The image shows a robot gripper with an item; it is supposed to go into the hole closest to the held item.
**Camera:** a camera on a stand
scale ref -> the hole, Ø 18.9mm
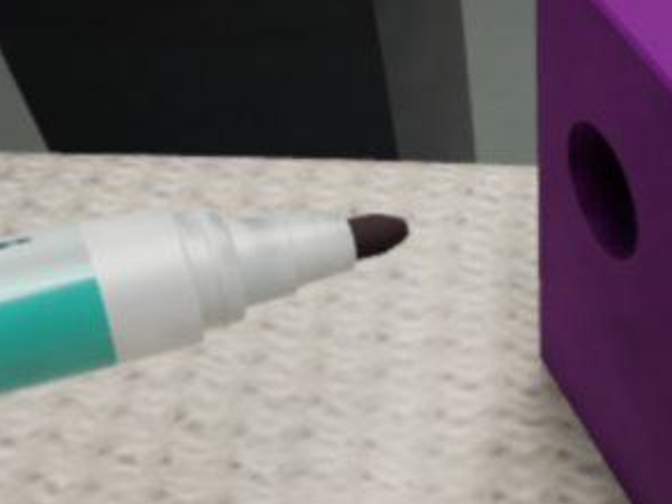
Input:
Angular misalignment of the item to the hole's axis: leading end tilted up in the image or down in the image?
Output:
down
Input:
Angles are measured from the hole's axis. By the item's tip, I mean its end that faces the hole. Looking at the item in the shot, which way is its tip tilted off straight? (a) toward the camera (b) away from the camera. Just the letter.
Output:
b
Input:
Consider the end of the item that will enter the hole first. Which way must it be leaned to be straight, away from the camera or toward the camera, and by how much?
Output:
Toward the camera, 7.7°
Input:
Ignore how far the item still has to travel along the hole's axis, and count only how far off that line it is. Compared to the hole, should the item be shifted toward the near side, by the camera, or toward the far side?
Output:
Toward the far side, 2.8 mm.
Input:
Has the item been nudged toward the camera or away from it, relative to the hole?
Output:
Toward it
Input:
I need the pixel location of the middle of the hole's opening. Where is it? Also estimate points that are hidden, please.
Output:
[601, 191]
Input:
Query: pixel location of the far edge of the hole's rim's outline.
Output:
[577, 199]
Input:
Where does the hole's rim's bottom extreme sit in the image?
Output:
[625, 260]
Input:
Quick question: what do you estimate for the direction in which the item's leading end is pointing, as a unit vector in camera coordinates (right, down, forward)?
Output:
[0.88, -0.25, 0.39]
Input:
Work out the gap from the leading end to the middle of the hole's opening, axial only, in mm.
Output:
26.2
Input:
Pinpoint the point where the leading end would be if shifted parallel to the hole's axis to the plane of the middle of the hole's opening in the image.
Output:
[597, 158]
